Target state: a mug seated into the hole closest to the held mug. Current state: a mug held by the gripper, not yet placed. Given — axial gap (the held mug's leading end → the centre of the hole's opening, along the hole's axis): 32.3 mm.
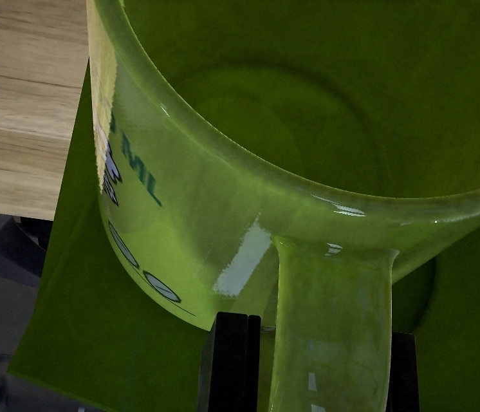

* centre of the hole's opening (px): (316, 244)
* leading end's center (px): (257, 185)
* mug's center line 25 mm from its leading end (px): (277, 147)
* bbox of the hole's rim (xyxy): [179, 115, 446, 385]
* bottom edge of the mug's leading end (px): (260, 341)
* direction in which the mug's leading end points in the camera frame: [-0.25, 0.35, 0.91]
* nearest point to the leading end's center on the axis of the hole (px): (335, 227)
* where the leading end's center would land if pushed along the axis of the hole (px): (248, 209)
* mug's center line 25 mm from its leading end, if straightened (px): (266, 161)

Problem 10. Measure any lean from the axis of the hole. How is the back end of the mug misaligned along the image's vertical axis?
Tilted up

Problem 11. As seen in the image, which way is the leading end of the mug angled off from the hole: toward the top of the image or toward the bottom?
bottom

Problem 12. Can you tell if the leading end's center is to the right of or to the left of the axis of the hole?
left

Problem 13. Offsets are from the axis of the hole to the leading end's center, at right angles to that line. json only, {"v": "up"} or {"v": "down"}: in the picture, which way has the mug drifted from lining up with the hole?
{"v": "up"}
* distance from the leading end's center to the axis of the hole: 24.1 mm
